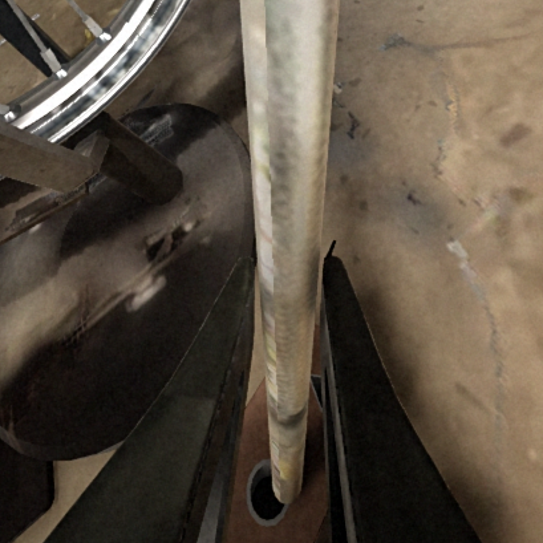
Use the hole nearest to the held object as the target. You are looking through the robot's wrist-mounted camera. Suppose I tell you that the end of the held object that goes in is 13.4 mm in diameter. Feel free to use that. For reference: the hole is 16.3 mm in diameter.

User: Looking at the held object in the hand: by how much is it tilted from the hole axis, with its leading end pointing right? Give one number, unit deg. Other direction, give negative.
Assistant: 0

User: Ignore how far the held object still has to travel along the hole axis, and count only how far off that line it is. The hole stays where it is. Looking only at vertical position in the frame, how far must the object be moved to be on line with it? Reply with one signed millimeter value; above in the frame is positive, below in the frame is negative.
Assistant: -2.7 mm

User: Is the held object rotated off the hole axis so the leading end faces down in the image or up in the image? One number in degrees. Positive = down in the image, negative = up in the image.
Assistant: 1

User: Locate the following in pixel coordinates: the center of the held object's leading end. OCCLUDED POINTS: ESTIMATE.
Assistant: (287, 481)

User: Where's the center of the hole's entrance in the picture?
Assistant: (268, 490)

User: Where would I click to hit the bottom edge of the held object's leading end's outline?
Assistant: (287, 504)

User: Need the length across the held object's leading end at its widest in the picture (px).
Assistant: 44 px

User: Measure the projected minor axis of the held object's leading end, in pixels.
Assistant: 29 px

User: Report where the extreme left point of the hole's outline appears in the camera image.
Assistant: (250, 490)

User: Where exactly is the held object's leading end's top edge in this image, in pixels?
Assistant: (287, 459)

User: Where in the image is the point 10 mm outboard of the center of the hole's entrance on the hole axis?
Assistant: (268, 485)

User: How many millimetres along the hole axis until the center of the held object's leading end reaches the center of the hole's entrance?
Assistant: Can't tell exactly when looking along the axis: about 0 to 9 mm. A side view would settle it.

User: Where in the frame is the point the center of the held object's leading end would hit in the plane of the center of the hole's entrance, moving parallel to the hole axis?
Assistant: (287, 481)

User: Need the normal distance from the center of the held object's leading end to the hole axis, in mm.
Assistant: 8.9 mm
